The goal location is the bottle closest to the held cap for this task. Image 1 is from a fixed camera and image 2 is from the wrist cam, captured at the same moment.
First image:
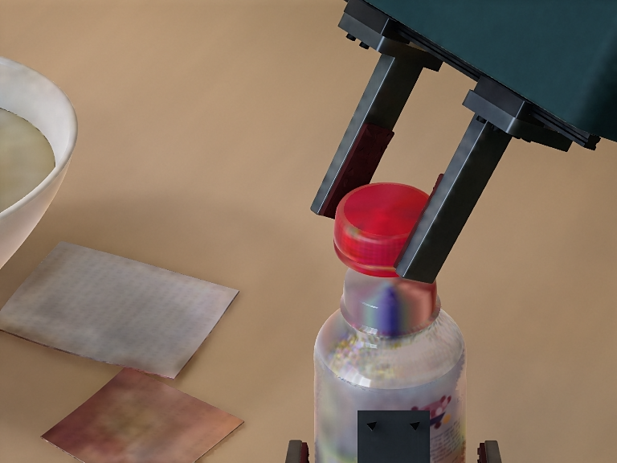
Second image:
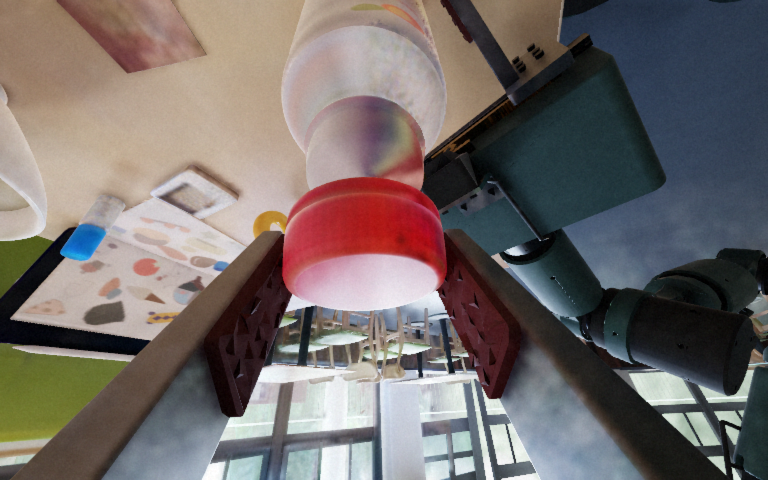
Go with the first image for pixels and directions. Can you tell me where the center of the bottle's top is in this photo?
(390, 278)
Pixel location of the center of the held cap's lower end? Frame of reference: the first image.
(387, 245)
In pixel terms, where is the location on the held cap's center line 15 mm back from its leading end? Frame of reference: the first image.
(387, 214)
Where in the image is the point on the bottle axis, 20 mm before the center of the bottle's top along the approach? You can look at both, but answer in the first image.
(390, 236)
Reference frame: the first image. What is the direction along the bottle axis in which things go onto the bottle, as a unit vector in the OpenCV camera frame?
[0.02, 0.82, 0.58]
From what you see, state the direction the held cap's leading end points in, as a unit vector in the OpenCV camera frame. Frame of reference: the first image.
[0.01, 0.80, 0.59]
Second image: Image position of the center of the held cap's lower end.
(365, 230)
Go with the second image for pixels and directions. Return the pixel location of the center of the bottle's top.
(365, 183)
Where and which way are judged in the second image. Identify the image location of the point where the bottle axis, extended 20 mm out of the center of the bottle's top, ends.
(365, 237)
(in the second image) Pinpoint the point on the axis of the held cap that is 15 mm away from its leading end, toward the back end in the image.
(366, 280)
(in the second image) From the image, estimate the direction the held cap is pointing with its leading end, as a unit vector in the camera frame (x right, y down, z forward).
[-0.06, -0.84, 0.53]
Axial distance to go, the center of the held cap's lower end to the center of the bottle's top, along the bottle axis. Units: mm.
16.5 mm
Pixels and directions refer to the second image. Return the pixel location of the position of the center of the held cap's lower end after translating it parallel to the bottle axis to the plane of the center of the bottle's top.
(365, 187)
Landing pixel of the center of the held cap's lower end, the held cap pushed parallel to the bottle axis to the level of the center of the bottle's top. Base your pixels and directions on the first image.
(387, 279)
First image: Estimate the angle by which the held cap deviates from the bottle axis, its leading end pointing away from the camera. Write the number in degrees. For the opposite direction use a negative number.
1
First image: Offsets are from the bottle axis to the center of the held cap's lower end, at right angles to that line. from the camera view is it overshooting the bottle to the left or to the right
to the left
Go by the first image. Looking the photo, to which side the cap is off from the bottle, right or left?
Left
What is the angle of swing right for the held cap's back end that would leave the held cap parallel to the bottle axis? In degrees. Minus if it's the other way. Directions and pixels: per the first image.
-1
